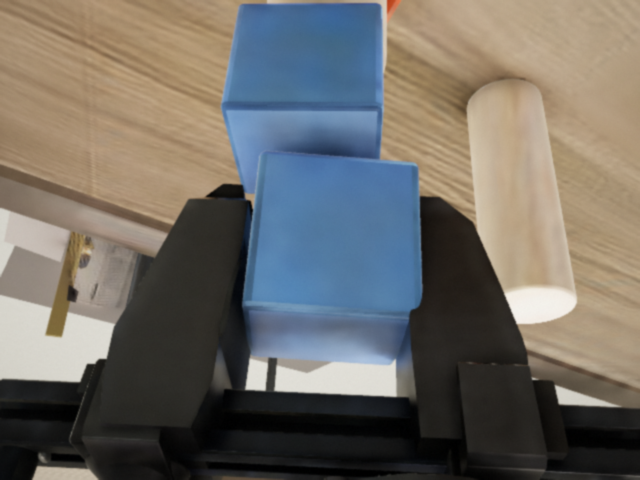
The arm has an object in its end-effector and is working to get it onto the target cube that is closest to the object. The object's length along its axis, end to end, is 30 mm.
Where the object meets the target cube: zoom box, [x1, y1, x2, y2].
[170, 0, 540, 370]
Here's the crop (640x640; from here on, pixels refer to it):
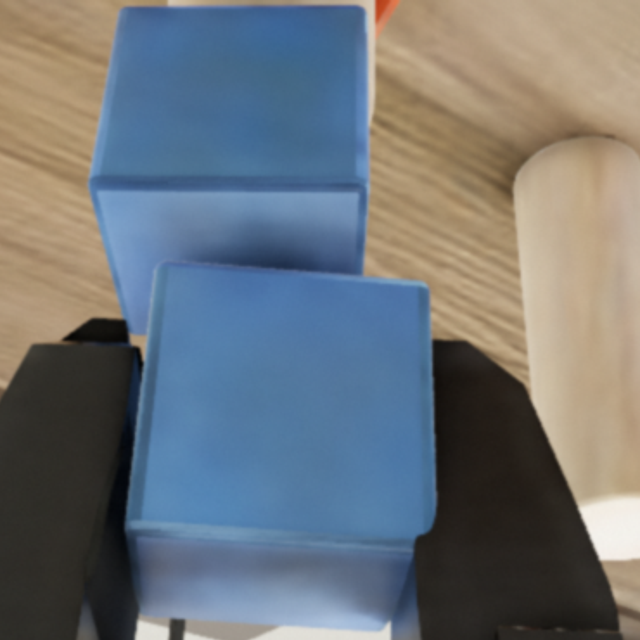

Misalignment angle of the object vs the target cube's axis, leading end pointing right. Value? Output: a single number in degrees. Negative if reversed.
0

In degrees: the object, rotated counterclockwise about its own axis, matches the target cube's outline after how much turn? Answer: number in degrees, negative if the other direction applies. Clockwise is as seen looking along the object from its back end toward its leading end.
6

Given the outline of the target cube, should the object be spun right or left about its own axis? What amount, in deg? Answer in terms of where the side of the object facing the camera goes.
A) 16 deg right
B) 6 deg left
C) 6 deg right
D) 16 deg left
B

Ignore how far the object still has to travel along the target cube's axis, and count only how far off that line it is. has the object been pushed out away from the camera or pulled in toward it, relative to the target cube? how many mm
pushed out away from the camera, 5 mm

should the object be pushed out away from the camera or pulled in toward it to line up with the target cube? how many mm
pulled in toward the camera, 5 mm

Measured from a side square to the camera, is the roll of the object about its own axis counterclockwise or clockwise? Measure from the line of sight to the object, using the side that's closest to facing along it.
clockwise

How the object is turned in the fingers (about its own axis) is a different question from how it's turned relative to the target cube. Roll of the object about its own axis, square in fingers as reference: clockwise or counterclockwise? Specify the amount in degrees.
clockwise, 5 deg

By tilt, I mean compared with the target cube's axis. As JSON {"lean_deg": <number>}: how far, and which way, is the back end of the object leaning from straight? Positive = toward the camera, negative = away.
{"lean_deg": -4}

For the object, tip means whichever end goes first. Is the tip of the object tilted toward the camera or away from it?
toward

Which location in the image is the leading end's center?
(281, 338)

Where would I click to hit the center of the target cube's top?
(234, 270)

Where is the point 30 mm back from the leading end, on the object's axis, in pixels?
(270, 587)

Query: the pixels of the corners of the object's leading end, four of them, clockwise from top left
(154, 254), (432, 277), (383, 404), (159, 387)

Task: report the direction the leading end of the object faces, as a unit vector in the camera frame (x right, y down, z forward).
[0.05, -0.89, 0.45]

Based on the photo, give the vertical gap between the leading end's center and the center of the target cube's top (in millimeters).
5 mm

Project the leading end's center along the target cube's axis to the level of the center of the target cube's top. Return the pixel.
(283, 300)
